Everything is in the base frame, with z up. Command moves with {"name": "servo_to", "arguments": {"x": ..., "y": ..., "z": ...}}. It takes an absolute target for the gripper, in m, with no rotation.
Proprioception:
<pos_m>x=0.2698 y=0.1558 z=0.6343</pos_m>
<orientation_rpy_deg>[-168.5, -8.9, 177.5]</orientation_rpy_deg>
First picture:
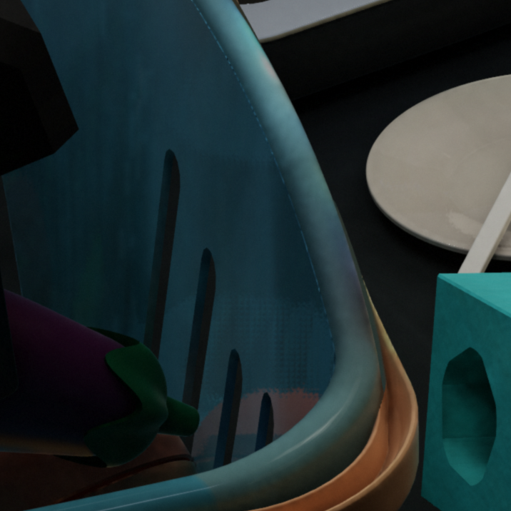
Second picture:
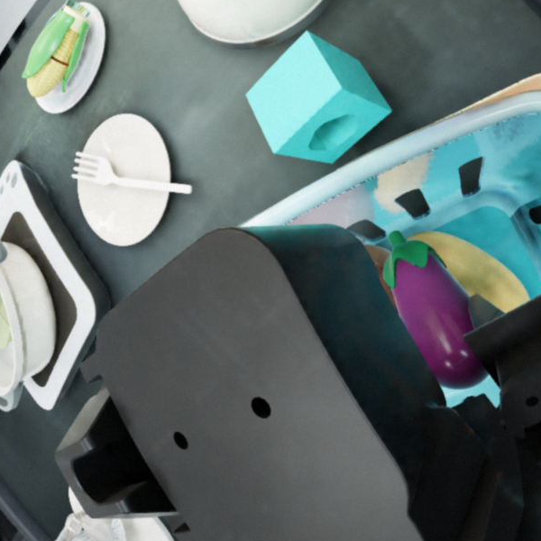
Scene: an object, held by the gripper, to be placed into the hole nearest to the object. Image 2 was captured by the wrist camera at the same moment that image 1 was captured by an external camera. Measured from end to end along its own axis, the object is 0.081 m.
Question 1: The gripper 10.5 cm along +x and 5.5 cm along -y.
{"name": "servo_to", "arguments": {"x": 0.3748, "y": 0.1008, "z": 0.6343}}
